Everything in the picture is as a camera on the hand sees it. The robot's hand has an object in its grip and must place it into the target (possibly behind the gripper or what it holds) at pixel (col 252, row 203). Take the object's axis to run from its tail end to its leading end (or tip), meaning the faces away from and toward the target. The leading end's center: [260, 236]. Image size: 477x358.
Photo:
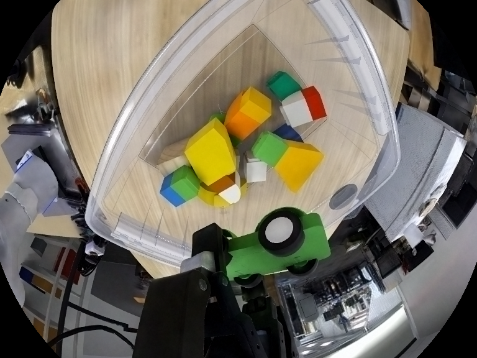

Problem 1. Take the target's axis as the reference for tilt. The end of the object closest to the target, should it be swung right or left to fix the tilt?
It should be swung left.
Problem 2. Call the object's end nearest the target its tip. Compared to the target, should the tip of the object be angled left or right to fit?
Left.
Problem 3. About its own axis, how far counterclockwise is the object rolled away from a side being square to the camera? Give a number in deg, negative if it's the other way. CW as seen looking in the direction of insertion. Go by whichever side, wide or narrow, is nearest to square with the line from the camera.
23
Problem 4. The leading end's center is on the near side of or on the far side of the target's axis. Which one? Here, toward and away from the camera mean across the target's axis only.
far side
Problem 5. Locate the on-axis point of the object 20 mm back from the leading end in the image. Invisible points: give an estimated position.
[261, 260]
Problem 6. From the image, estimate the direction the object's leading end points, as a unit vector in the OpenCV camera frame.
[0.02, -0.64, 0.77]
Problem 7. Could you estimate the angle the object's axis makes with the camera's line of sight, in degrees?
59 deg
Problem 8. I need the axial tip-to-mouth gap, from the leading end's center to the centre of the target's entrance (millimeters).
27 mm
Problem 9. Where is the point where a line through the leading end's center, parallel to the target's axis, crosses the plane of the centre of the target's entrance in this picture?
[253, 211]
